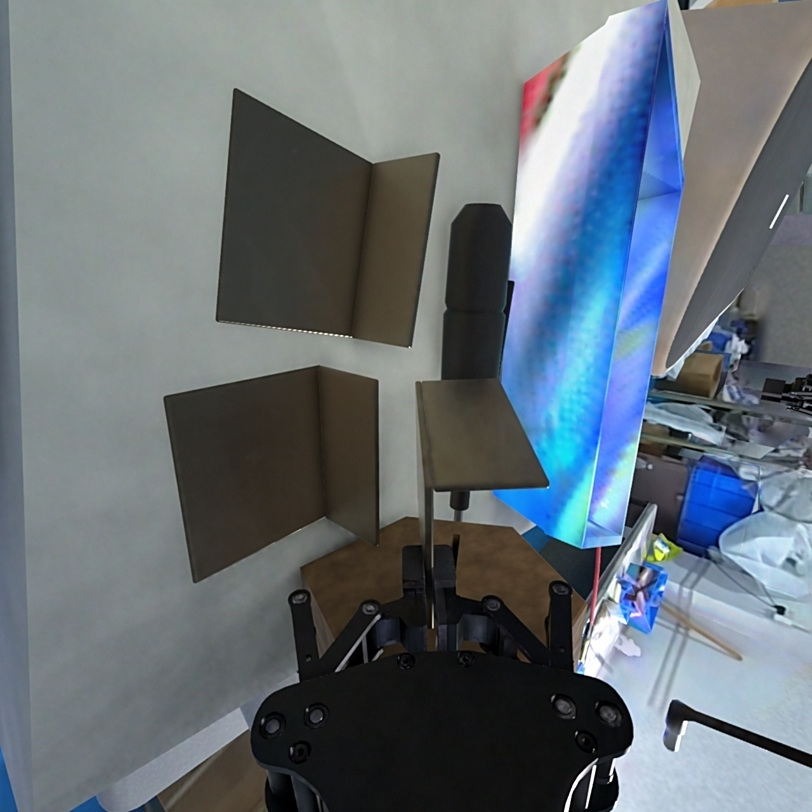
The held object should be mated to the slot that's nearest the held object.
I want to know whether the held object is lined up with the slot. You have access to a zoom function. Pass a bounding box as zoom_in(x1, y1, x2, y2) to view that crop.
zoom_in(220, 300, 630, 710)
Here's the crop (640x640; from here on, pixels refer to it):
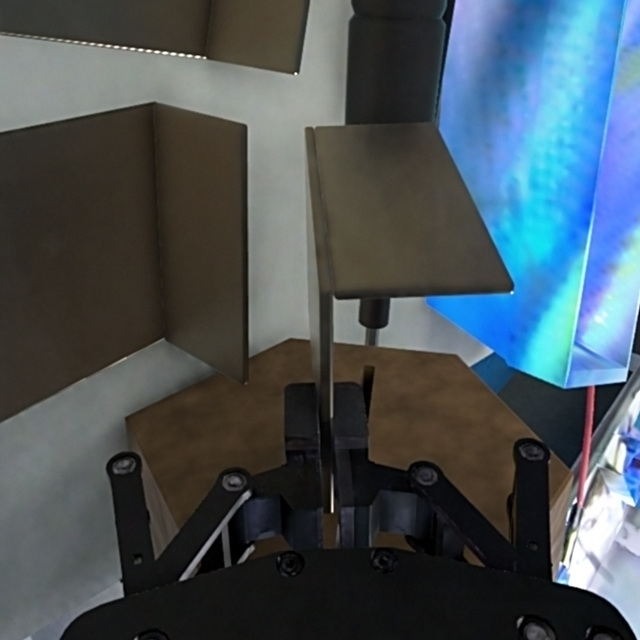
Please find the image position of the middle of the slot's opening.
[357, 445]
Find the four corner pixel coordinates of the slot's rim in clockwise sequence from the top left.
[362, 364], [375, 365], [350, 560], [333, 557]
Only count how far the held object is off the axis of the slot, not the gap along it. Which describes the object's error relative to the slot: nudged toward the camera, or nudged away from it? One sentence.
It's nudged away from the camera.
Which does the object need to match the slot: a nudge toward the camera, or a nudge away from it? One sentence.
It needs a nudge toward the camera.
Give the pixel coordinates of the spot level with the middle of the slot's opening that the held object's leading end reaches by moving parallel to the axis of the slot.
[318, 439]
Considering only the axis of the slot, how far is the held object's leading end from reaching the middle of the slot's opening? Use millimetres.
17 mm
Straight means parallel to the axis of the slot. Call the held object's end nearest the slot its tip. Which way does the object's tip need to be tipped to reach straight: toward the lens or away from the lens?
Toward the lens, by 9°.
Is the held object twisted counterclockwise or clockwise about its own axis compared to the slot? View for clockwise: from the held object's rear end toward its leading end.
Counterclockwise
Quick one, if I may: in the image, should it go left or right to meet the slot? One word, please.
right
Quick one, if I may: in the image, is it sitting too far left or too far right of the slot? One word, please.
left
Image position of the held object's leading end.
[318, 394]
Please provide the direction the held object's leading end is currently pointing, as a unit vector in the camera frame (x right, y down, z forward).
[0.03, 0.88, 0.47]
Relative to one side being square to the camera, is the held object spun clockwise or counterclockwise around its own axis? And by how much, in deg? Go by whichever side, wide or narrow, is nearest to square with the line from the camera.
Counterclockwise, 3 degrees
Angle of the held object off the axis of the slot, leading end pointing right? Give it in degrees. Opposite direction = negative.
0
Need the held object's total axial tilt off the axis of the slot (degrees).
9 degrees
